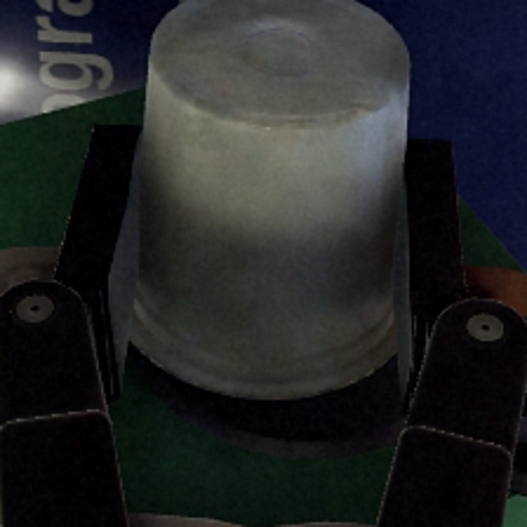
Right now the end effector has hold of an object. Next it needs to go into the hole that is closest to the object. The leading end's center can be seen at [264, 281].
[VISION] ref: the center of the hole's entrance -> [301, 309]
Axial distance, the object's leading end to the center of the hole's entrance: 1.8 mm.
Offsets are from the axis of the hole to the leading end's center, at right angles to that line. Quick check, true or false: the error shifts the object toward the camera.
False

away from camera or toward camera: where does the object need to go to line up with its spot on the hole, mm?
toward camera, 4.0 mm

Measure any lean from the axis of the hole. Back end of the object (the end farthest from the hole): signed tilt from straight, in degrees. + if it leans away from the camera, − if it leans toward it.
3°

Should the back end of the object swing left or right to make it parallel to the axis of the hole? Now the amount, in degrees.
0°

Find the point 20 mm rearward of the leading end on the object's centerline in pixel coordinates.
[271, 186]

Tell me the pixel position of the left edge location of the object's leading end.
[109, 267]

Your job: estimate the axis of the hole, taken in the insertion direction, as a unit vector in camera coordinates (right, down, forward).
[-0.06, 0.73, 0.68]

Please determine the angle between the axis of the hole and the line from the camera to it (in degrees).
42

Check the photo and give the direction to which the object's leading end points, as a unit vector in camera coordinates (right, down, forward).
[-0.07, 0.76, 0.64]

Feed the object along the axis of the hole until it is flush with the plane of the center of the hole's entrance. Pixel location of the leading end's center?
[263, 288]
